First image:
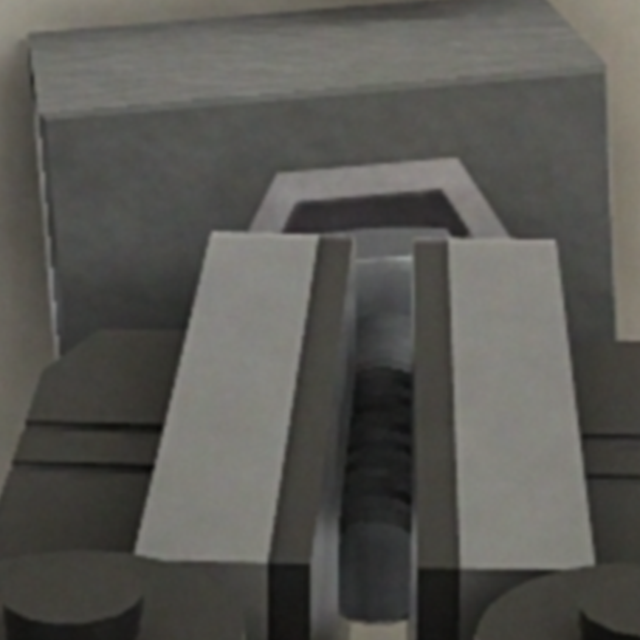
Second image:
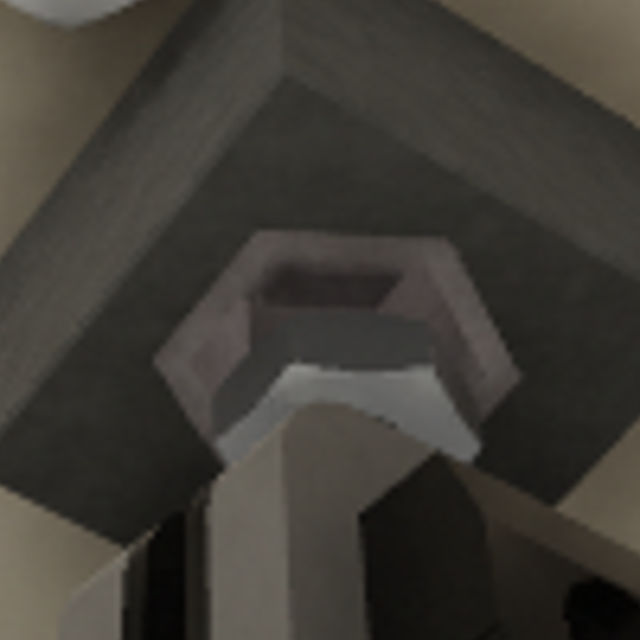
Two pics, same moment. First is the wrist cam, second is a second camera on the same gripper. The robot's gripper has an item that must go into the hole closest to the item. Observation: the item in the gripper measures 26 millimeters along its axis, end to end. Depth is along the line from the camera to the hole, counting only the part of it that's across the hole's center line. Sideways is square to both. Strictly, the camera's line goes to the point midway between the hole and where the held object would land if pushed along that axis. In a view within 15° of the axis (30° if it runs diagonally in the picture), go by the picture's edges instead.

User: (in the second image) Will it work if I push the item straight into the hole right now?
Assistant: Not yet. Swing the item's tail end 11° nearer to the camera, pivoting on its leading end. Then slide it straight in.
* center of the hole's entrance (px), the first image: (376, 318)
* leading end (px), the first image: (387, 331)
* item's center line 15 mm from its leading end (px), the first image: (381, 458)
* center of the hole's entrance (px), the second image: (338, 369)
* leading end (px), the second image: (345, 392)
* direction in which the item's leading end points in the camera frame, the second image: [-0.02, -0.54, 0.84]
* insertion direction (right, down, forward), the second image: [-0.01, -0.36, 0.93]
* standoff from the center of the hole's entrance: 2.3 mm
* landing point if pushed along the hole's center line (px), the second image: (342, 366)
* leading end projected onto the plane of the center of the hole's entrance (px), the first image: (381, 318)
